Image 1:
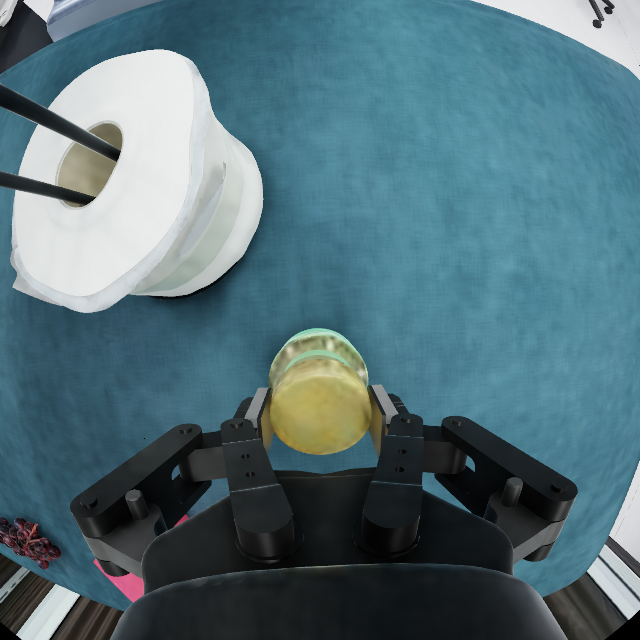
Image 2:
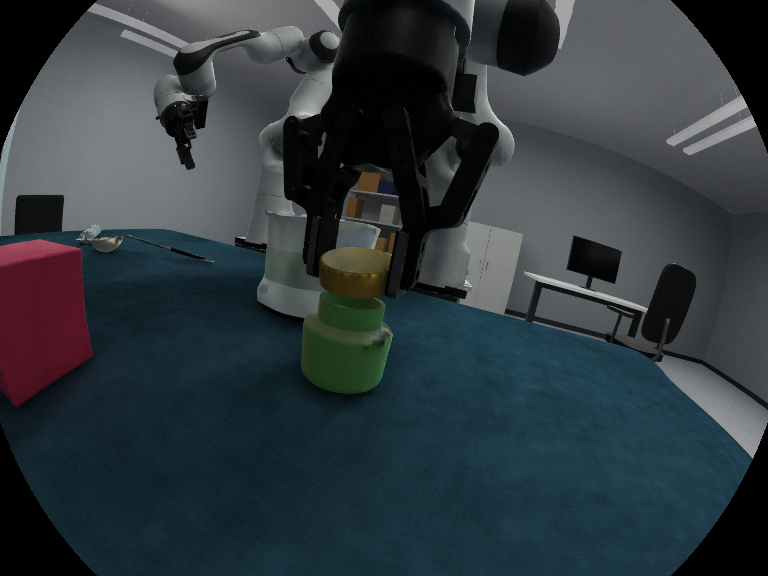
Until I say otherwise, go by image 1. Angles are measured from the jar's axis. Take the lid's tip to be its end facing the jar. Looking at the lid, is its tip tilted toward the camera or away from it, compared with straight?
toward
